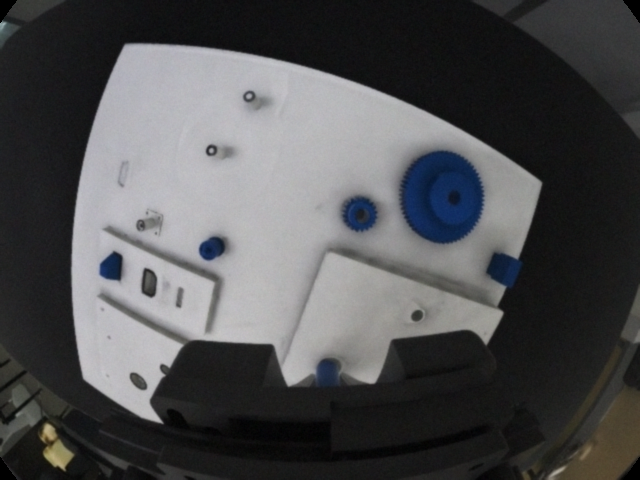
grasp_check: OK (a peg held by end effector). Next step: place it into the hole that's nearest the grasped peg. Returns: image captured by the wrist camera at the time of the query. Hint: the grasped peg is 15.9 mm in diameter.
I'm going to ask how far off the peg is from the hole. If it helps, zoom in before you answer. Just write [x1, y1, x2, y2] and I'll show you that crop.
[280, 330, 380, 430]
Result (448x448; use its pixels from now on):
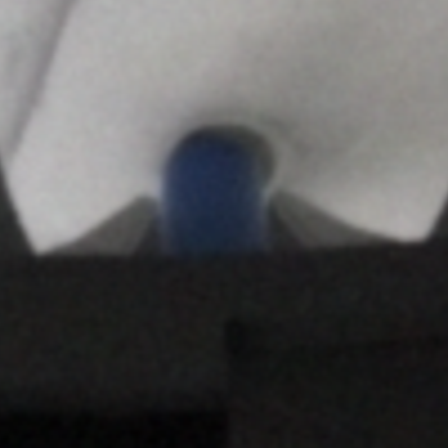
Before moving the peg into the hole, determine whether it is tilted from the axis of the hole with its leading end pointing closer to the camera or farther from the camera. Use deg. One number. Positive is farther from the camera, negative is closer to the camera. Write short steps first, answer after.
Leading end at [212, 179]
20 mm back along its center line: [214, 233]
If it were straight, that would be at [213, 259]
The difference has a component of 23.5 px closer to the camera
At about 4.94 px/mm, that's 23.5 / 4.94 = 4.8 mm
Its tail end leans asin(4.8 / 20) = 14° that way, so its leading end points farther from the camera
Final answer: 14
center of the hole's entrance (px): [221, 166]
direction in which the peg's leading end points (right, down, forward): [0.01, 0.06, 1.00]
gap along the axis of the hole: 4.1 mm
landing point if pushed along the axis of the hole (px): [212, 164]
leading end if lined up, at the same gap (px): [222, 181]
